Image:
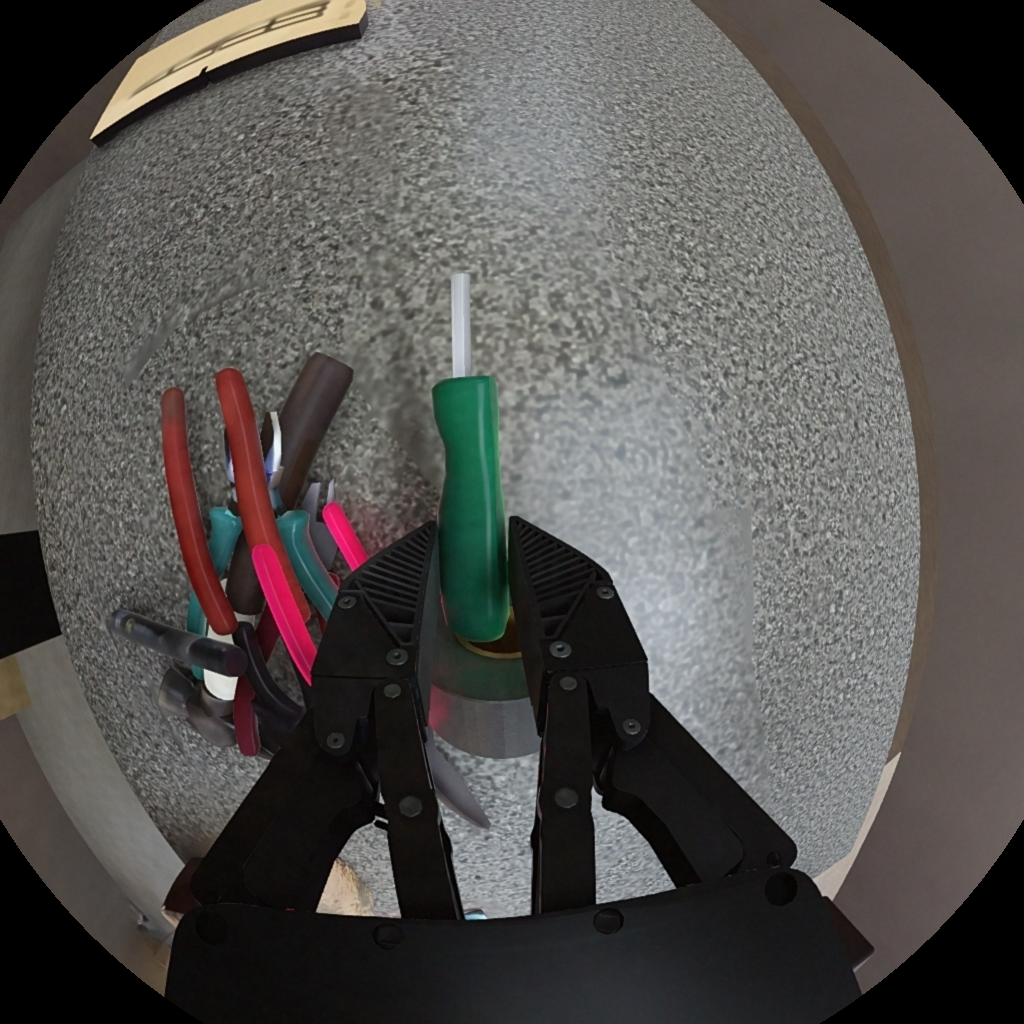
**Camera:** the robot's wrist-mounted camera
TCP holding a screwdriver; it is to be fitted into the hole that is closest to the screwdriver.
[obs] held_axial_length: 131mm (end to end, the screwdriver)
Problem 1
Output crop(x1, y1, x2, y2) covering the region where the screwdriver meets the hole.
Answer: crop(210, 330, 590, 710)
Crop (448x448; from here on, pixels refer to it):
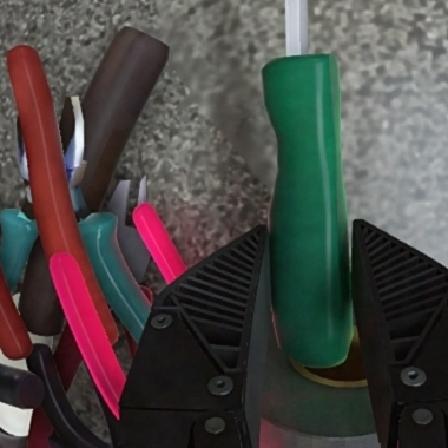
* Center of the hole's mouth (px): [341, 353]
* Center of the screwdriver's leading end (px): [320, 359]
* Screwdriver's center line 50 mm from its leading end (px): [309, 211]
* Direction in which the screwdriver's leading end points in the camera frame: [0.04, 0.97, 0.25]
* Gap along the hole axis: 1.8 mm
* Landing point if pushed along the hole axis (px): [320, 363]
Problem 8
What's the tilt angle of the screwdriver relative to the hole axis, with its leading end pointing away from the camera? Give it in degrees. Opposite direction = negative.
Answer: -12
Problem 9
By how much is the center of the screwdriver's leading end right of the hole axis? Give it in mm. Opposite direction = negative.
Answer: -7.0
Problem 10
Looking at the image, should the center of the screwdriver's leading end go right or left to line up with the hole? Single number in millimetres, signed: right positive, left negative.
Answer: 7.0
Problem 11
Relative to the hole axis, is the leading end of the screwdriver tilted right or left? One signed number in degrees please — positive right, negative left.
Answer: 1
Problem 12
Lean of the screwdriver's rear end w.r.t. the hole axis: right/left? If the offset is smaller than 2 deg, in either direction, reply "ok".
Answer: ok
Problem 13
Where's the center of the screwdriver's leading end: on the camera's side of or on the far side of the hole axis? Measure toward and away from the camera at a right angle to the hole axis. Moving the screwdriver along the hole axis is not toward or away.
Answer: Camera's side
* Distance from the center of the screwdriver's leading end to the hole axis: 8.3 mm
